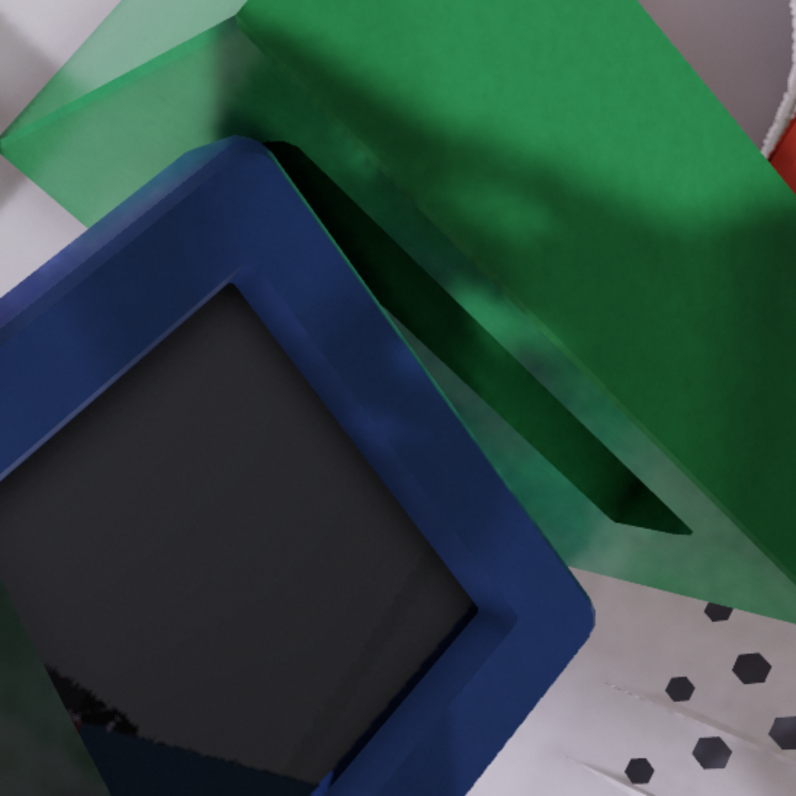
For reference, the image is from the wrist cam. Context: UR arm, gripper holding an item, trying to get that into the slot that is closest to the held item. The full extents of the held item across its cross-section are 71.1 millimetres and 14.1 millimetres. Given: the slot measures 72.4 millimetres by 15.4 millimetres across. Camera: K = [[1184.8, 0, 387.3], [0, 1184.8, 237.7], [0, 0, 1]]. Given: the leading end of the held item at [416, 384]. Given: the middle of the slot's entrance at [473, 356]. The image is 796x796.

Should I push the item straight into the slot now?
No. Swing the item's rear end 11° right and 4° away from the camera, pivoting on its leading end. Move the item 3.8 mm right and 2.0 mm away from the camera. Then push it straight in.
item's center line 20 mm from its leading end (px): [292, 511]
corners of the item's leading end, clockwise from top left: [207, 139], [261, 121], [614, 617], [539, 593]
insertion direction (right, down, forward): [0.52, -0.76, 0.39]
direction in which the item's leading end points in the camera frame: [0.66, -0.61, 0.43]
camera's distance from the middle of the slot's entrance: 13.9 cm
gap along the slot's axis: 7.3 mm
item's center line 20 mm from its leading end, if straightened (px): [319, 537]
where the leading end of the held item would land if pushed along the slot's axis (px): [448, 333]
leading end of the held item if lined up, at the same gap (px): [442, 407]
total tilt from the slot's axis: 12°
